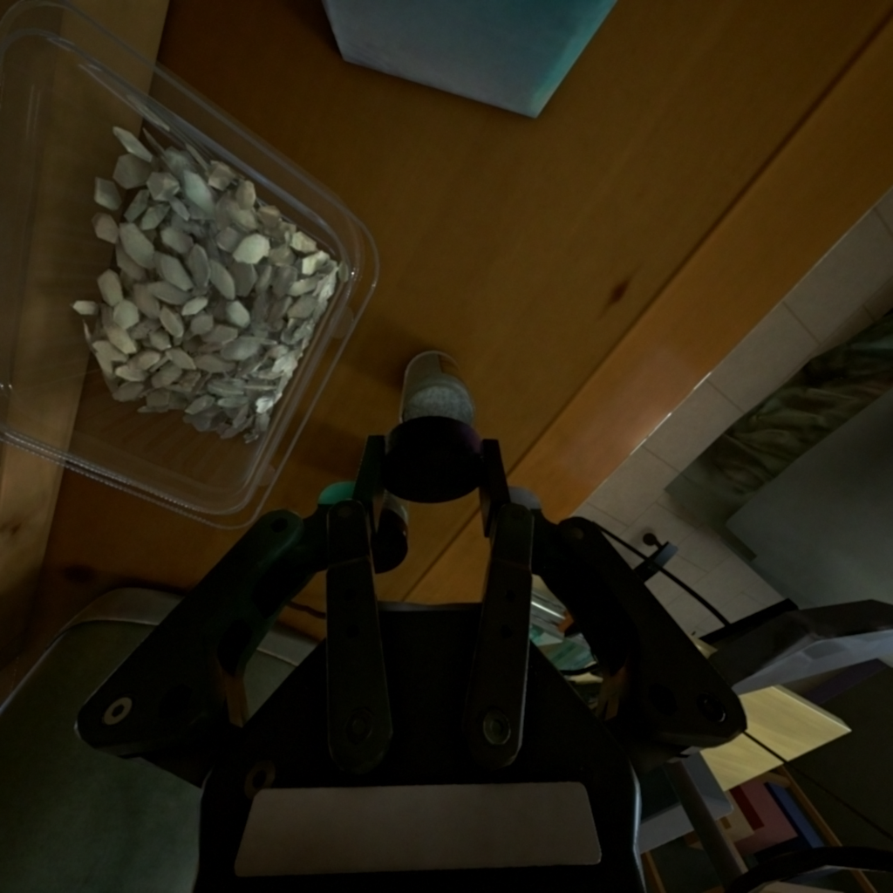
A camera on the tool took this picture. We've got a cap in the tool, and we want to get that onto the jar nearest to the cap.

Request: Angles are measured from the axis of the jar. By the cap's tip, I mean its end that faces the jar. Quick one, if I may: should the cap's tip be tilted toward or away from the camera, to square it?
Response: Away

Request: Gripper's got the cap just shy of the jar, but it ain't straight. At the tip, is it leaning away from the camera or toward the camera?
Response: Toward

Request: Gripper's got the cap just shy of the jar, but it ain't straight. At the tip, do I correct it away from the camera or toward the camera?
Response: Away

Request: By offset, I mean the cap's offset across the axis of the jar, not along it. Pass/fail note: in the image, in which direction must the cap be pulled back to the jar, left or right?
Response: Right

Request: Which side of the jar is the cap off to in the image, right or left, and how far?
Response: Left, 4.3 mm

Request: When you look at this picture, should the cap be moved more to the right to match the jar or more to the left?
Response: right
